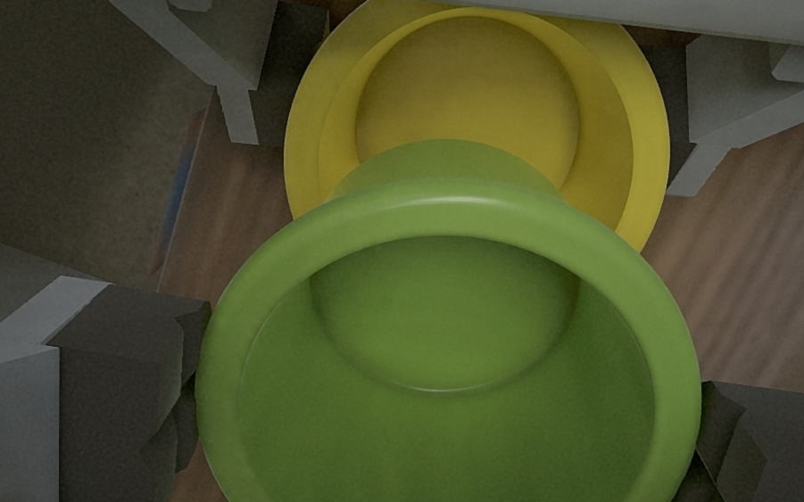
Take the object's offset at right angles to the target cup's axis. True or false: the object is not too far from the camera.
False
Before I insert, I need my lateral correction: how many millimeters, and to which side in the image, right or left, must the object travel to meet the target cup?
5 mm, right
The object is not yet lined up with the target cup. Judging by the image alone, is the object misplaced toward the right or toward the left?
Toward the left
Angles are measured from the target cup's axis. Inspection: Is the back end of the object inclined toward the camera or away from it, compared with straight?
The back end is inclined 5° away from the camera.
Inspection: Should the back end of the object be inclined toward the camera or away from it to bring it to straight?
The back end should be inclined 5° toward the camera.
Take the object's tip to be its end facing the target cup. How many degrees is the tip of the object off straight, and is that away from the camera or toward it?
5°, toward the camera
